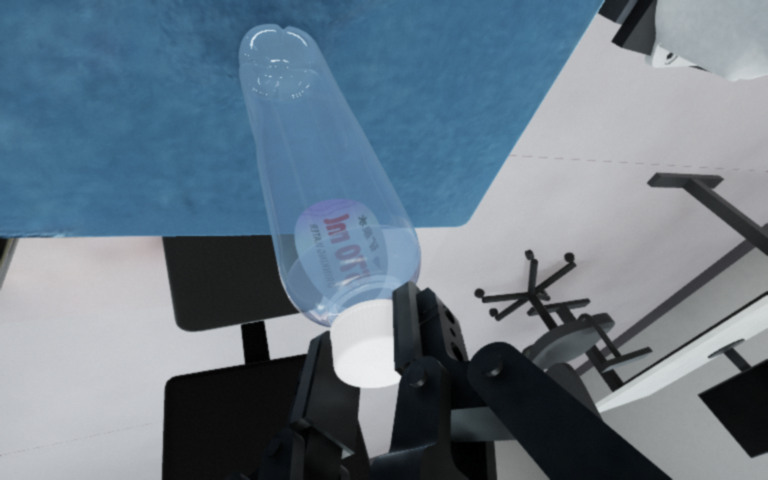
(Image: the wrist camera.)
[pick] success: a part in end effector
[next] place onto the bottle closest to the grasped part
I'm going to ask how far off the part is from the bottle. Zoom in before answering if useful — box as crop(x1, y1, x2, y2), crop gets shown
crop(250, 250, 420, 420)
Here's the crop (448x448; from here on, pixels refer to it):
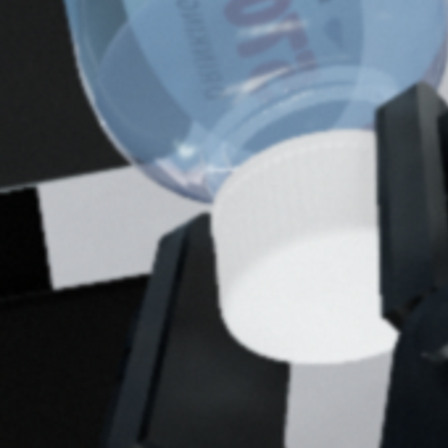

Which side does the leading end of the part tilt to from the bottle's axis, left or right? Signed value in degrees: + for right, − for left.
8

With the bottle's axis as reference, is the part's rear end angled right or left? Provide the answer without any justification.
left

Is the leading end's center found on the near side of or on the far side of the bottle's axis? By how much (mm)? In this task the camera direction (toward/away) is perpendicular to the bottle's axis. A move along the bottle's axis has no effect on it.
near side, 2 mm

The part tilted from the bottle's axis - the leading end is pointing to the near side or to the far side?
far side

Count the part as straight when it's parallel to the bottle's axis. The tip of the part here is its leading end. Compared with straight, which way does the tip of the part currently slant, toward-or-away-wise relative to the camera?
Away from the camera

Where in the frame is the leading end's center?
(328, 206)

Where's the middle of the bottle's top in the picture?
(314, 155)

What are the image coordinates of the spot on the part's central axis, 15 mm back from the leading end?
(345, 304)

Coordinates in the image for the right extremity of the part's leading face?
(441, 178)

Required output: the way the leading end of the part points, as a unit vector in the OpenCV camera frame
[-0.16, -0.65, 0.75]

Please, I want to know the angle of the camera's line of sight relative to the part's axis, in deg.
54 degrees

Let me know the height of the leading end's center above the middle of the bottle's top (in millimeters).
9 mm

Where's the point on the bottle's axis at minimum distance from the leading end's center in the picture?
(334, 211)

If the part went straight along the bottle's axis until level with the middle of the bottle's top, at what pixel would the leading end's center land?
(308, 150)
